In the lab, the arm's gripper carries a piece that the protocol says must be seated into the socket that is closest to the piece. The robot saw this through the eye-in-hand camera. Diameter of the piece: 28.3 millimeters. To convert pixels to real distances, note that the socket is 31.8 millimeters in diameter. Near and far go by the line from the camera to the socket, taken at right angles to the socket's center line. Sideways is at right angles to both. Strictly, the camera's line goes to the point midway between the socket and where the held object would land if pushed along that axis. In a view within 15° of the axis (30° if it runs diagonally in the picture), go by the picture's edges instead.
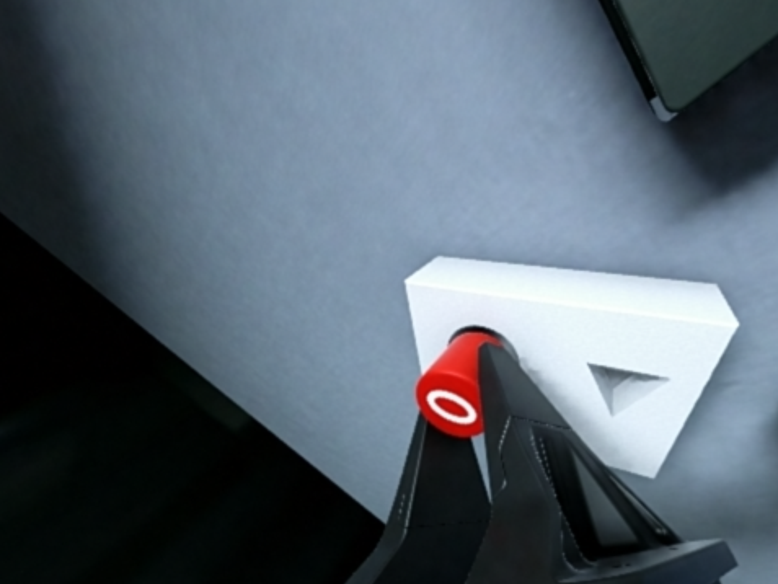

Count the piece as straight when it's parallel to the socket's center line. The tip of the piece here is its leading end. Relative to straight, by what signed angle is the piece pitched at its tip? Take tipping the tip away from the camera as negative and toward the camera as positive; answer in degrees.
-4°
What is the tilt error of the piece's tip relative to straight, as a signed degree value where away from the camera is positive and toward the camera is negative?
+4°
